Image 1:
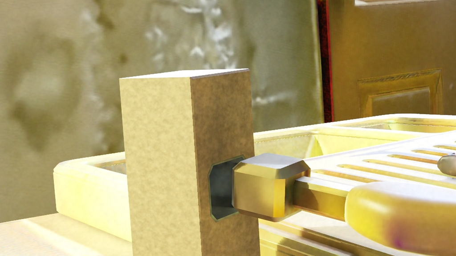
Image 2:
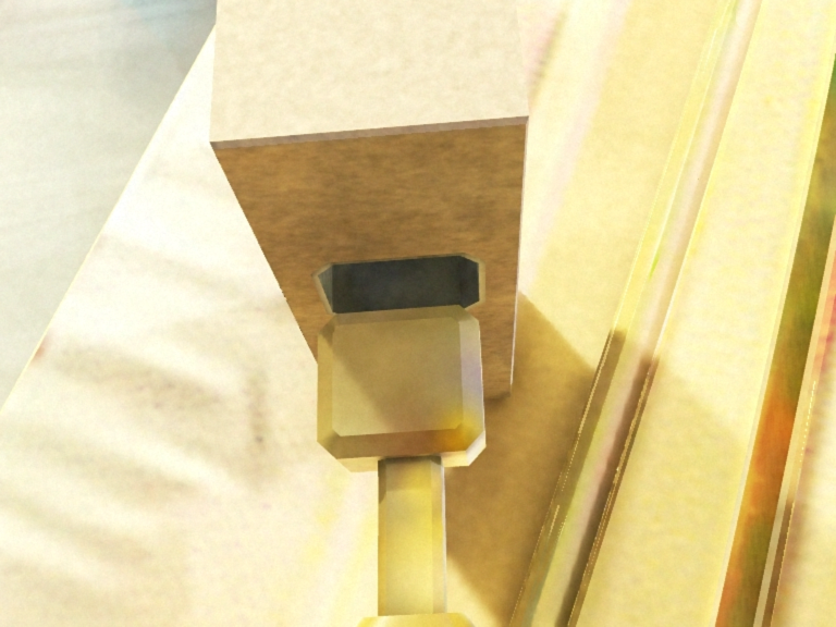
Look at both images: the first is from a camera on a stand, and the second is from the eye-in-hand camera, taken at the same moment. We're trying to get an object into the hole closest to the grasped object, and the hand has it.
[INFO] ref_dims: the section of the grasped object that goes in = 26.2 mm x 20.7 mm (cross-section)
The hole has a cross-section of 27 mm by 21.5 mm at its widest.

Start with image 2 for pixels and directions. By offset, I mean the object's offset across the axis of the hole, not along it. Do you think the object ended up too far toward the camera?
Yes
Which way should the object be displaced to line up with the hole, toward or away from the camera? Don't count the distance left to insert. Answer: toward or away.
away
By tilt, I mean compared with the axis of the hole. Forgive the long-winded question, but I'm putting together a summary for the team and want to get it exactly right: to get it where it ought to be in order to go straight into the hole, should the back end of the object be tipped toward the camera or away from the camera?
Toward
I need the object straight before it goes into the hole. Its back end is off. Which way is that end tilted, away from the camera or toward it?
Away from the camera.
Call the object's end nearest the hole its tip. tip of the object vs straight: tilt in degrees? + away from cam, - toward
-6°
